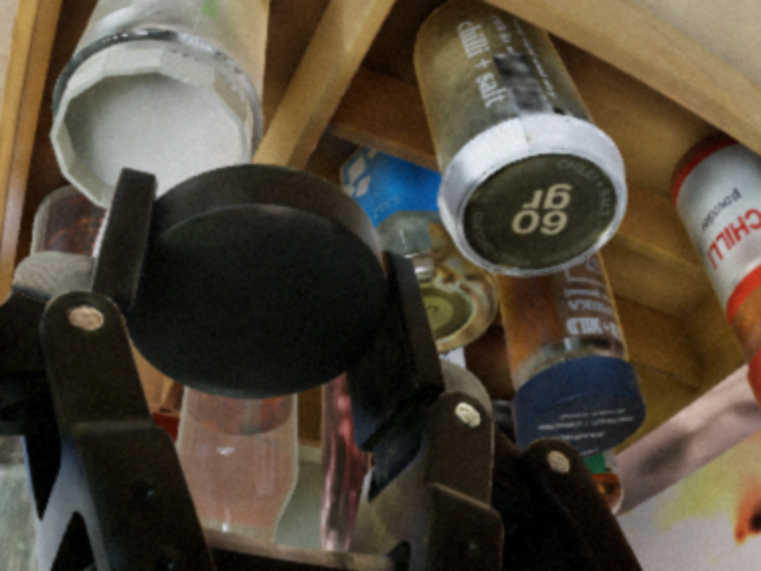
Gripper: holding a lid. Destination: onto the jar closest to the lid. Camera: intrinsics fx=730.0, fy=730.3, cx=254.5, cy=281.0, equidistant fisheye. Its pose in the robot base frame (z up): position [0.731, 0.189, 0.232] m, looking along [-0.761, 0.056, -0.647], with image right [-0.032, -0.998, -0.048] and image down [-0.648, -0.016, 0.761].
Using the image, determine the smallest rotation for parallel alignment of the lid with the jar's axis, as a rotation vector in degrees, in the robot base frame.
[-4, -8, 0]
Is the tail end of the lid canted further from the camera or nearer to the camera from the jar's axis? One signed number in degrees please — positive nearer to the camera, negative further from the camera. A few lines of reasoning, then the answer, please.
Leading end at (254, 271)
10 mm back along its center line: (255, 307)
If it were straight, that would be at (251, 312)
The difference has a component of 4.9 px nearer to the camera
At about 3.36 px/mm, that's 4.9 / 3.36 = 1.5 mm
Its tail end leans asin(1.5 / 10) = 9° that way, so its leading end points further from the camera
Final answer: 9
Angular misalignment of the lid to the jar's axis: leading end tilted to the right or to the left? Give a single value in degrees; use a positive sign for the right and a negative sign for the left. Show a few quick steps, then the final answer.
Leading end at (254, 271)
10 mm back along its center line: (255, 307)
If it were straight, that would be at (251, 312)
The difference has a component of 2.6 px to the right
At about 5.36 px/mm, that's 2.6 / 5.36 = 0.5 mm
Its tail end leans asin(0.5 / 10) = 3° that way, so its leading end points to the left
Final answer: -3
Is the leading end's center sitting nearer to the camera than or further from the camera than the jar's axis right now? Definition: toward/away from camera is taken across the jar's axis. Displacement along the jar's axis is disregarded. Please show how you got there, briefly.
Leading end at (254, 271), jar at (149, 150)
Gap along the axis ≈ 27.0 mm
Pushed straight on, it lands at (260, 179)
Its miss has a component of 12.5 px further from the camera
Scale that way ≈ 3.45 px/mm
Offset = 12.5 / 3.45 = 3.6 mm
Final answer: Further
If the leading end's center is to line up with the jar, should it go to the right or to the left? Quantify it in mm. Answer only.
Left, 25.0 mm
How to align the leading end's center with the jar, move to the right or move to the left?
Left
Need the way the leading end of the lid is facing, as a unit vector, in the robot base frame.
[-0.13, 0.08, -0.99]
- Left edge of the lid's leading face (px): (126, 257)
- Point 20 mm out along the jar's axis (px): (133, 215)
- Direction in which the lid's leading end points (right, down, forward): [-0.02, -0.67, 0.75]
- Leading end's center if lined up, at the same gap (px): (128, 241)
